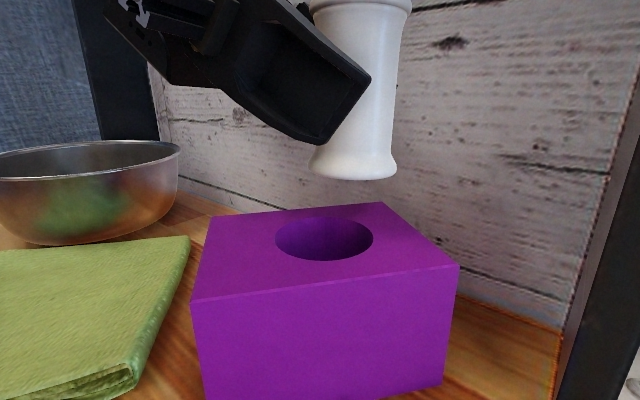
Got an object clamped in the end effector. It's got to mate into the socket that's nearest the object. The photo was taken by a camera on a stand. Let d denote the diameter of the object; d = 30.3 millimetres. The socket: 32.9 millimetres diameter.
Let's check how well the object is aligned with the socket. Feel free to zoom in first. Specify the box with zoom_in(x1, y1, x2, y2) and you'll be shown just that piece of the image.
zoom_in(180, 0, 540, 360)
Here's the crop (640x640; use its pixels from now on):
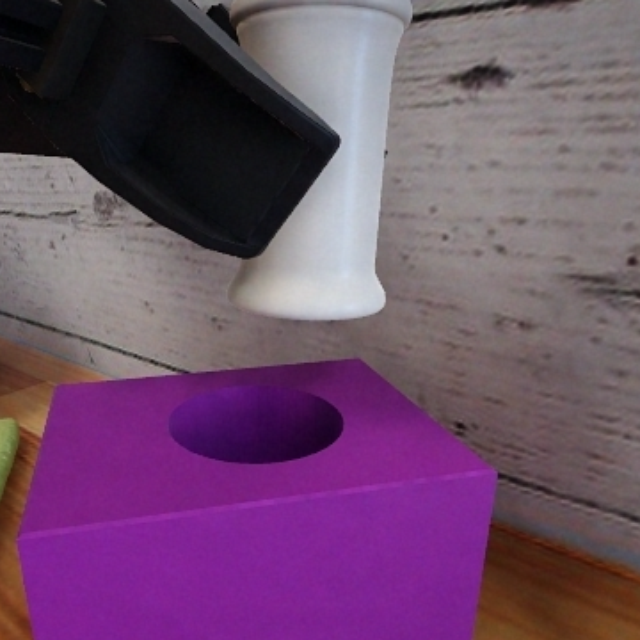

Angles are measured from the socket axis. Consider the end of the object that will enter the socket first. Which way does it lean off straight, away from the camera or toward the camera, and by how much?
Toward the camera, 3°

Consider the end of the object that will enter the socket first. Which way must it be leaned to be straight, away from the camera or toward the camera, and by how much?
Away from the camera, 3°
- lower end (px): (304,303)

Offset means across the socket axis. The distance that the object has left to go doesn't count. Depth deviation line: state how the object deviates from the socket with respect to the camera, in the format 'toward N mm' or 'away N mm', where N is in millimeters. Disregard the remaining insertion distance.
away 11 mm

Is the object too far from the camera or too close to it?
Too far from the camera, by 11 mm.

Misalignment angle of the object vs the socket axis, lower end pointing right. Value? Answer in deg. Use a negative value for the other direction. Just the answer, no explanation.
-2

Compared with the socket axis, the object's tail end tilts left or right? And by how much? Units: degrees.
right, 2 deg
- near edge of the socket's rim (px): (251,463)
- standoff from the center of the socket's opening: 20 mm
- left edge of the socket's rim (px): (168,417)
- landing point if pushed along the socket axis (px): (302,396)
